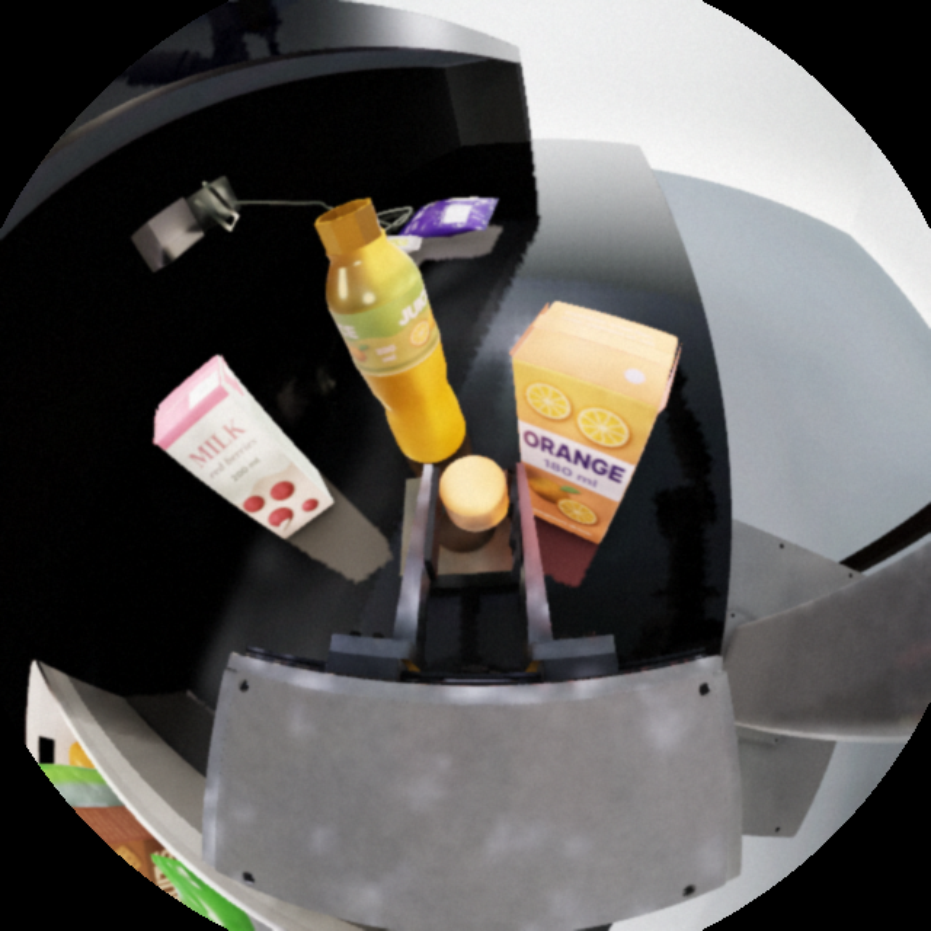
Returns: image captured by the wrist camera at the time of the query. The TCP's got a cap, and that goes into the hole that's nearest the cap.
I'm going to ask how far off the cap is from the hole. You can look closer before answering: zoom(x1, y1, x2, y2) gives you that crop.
zoom(410, 420, 580, 590)
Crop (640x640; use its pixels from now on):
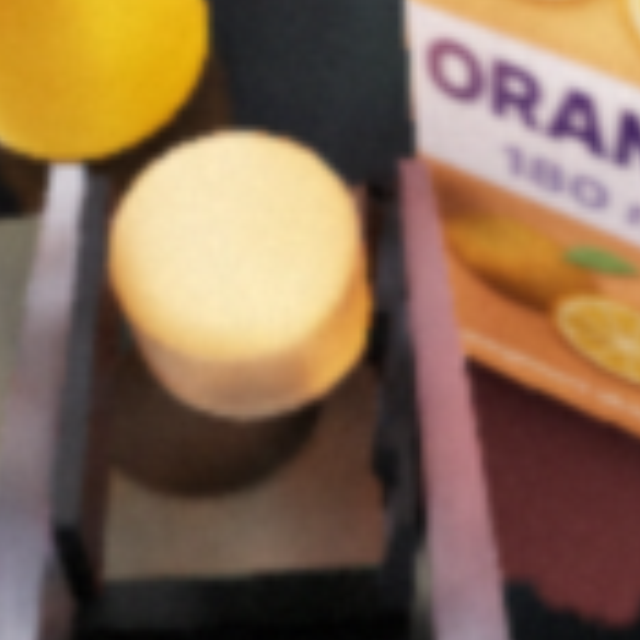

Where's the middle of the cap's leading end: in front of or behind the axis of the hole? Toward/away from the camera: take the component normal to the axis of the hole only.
Behind
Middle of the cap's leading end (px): [252, 303]
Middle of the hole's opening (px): [202, 380]
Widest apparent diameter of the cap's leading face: 240 px
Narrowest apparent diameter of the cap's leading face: 218 px
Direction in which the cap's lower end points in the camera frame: [0.16, 0.47, 0.87]
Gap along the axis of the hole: 12 mm
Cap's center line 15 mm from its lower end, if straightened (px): [234, 248]
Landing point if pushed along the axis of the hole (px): [264, 342]
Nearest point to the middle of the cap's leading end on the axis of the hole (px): [185, 342]
